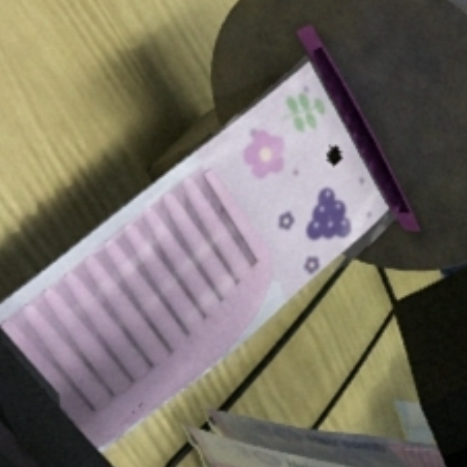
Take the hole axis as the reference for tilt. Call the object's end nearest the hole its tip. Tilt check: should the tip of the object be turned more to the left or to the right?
left
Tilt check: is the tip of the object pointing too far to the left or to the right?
right
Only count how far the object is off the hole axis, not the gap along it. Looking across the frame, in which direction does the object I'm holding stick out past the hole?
To the left.
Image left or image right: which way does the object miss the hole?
Image left
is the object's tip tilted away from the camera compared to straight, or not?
no
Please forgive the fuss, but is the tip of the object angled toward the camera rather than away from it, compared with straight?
Yes
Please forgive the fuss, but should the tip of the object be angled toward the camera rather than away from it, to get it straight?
No
